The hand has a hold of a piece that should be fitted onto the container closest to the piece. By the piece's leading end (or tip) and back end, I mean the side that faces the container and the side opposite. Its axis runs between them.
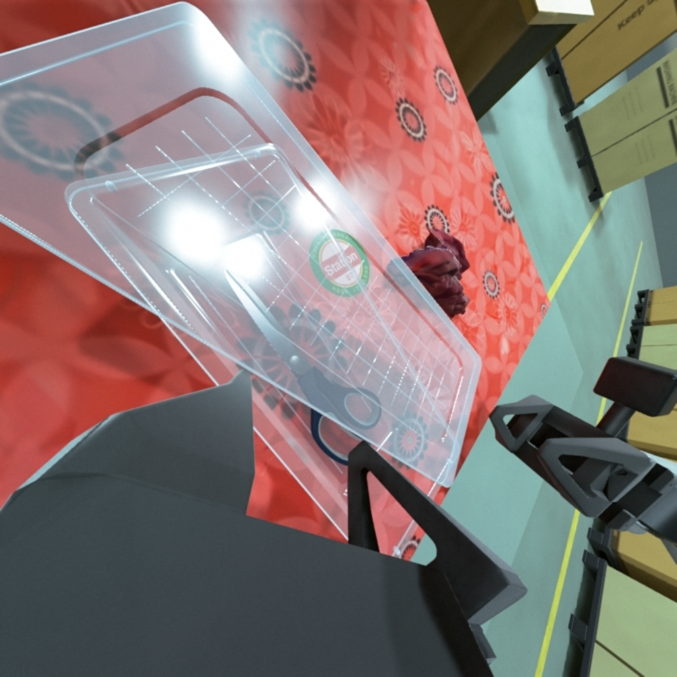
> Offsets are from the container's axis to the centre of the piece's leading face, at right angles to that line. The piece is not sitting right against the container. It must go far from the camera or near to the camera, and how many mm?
Near to the camera, by 11.7 mm.
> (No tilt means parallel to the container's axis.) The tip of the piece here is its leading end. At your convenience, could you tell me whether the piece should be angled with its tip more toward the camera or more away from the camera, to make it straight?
Away
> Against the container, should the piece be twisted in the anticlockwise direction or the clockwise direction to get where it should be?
clockwise
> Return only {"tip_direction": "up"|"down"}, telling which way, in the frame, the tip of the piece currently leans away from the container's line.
{"tip_direction": "up"}
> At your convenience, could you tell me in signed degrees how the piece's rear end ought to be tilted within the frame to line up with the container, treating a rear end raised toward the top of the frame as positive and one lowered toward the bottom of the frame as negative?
+2°
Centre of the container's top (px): (332, 365)
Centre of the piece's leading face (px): (351, 314)
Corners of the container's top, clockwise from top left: (48, 184), (278, 139), (463, 448), (385, 584)
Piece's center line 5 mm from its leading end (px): (356, 313)
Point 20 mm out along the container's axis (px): (347, 366)
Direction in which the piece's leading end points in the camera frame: [-0.53, 0.08, 0.84]
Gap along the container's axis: 15.0 mm
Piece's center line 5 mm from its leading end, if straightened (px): (355, 313)
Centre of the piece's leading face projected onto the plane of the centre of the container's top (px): (340, 319)
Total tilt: 5°
